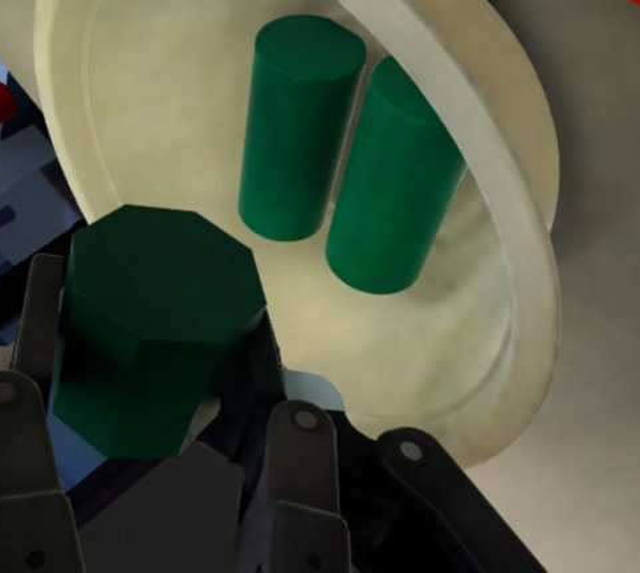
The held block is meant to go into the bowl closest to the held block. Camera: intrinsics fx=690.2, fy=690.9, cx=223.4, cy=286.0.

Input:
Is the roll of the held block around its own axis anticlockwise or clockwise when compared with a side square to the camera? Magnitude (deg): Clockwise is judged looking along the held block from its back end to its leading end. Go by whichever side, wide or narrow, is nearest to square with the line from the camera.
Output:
anticlockwise, 22°
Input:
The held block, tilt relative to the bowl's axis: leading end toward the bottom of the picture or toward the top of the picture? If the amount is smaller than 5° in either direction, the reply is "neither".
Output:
neither
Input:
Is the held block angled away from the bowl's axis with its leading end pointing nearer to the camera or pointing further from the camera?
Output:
further
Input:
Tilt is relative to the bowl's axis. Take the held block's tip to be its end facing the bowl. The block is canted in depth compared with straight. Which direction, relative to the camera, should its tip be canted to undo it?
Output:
Toward the camera
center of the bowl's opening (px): (235, 233)
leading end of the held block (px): (201, 292)
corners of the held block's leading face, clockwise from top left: (190, 206), (258, 252), (210, 367), (154, 325)
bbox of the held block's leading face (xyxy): [154, 206, 258, 367]
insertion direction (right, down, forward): [0.68, -0.55, 0.48]
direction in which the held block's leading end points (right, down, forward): [0.55, -0.46, 0.70]
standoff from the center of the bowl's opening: 1.68 cm
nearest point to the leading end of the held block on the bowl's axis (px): (187, 270)
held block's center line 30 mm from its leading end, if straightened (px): (104, 370)
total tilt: 15°
